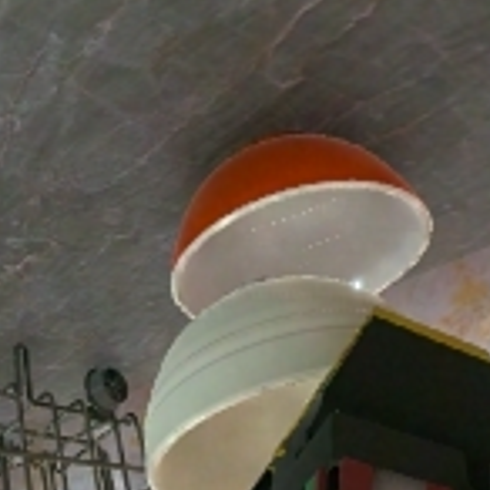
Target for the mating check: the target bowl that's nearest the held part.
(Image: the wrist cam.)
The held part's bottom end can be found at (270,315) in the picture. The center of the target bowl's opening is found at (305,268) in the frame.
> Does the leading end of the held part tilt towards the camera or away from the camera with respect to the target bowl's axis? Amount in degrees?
11° away
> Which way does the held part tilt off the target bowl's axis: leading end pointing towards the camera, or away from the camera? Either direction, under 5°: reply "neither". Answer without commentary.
away
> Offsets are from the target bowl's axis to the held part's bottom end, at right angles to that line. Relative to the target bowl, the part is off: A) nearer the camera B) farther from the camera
A
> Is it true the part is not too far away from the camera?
Yes
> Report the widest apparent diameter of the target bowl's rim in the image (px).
254
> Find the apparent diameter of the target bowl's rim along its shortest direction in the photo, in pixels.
121
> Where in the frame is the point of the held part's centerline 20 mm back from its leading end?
(281,356)
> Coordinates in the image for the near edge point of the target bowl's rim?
(291,197)
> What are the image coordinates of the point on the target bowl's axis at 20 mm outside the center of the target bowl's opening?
(317,308)
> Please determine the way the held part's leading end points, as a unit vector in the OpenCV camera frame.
[-0.29, -0.80, 0.53]
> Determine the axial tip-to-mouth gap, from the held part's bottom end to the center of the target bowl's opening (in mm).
22
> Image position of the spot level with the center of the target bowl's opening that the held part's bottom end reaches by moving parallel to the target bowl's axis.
(258,268)
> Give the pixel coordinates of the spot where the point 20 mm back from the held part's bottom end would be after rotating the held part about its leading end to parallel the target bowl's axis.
(282,360)
